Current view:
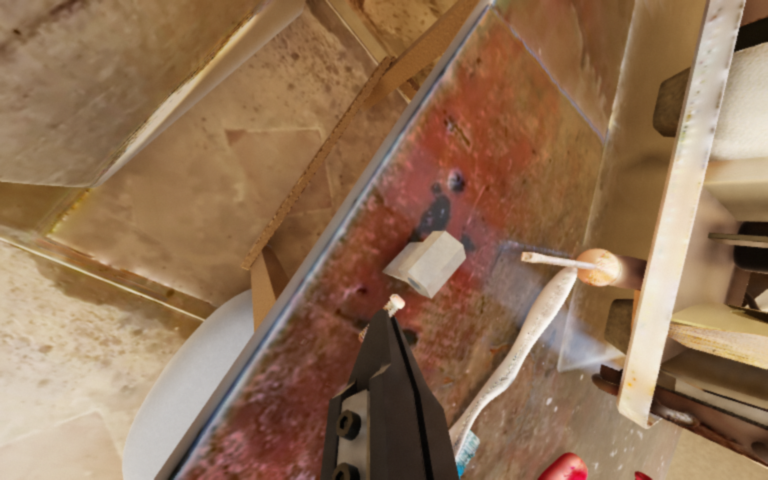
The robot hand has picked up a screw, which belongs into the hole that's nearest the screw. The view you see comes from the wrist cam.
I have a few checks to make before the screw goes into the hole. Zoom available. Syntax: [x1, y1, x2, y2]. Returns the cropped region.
[330, 240, 450, 360]
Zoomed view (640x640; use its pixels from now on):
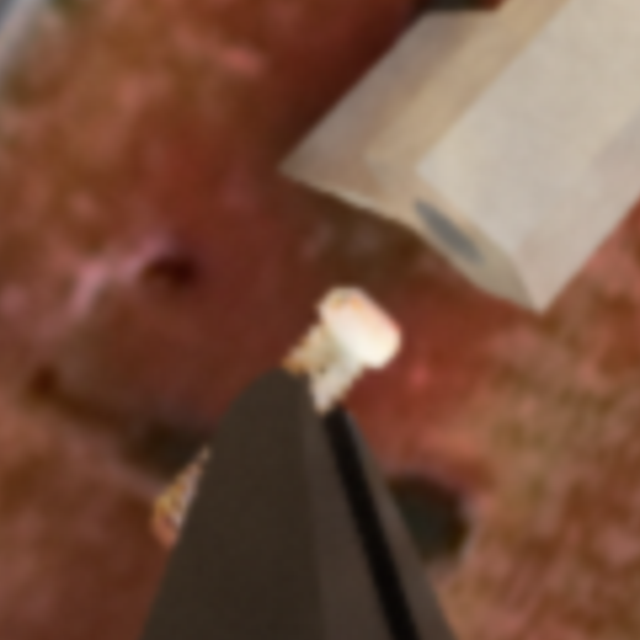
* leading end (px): (376, 307)
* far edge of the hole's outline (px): (442, 240)
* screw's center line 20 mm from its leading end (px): (199, 503)
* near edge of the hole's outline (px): (456, 224)
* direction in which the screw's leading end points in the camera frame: [0.67, -0.75, -0.01]
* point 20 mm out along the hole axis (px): (265, 437)
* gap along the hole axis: 7.4 mm
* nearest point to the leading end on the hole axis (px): (383, 306)
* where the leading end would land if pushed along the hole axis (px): (440, 235)
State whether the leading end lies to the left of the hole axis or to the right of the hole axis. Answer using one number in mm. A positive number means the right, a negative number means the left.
-0.3
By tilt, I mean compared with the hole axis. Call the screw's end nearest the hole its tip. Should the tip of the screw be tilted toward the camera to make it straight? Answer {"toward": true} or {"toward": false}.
{"toward": false}
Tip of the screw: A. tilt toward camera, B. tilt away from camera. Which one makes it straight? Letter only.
B
